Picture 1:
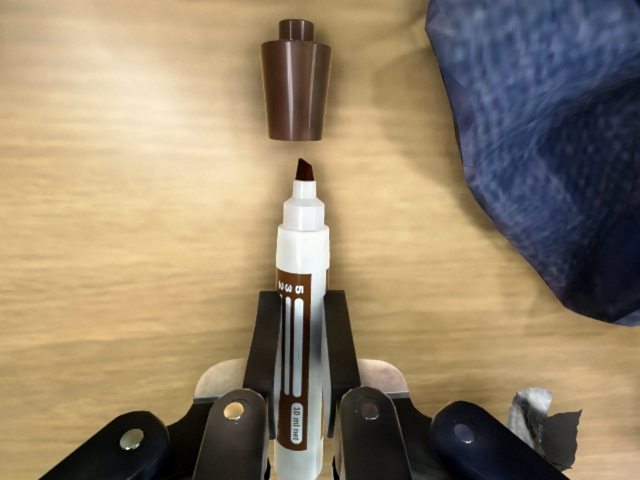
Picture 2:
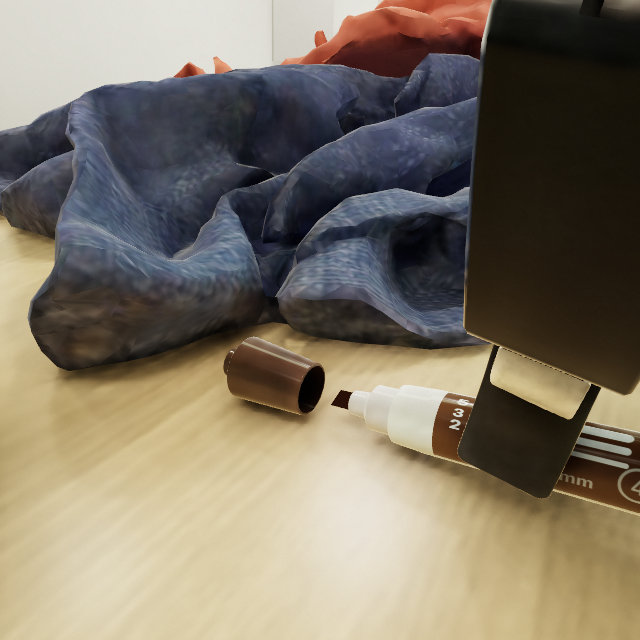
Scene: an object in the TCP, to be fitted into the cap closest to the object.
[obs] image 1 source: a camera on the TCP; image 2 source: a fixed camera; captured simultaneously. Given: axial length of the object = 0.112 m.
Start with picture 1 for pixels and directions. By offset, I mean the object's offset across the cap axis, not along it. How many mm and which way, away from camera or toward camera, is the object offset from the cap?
3 mm away from the camera.
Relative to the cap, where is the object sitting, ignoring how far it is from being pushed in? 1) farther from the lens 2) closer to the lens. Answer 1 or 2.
1
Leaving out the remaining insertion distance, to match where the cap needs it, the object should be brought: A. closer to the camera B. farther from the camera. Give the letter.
A
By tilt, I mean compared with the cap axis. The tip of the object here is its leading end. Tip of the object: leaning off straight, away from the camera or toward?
Away
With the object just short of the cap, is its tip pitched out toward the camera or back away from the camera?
Back away from the camera
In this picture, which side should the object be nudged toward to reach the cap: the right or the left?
It should be nudged toward the left.
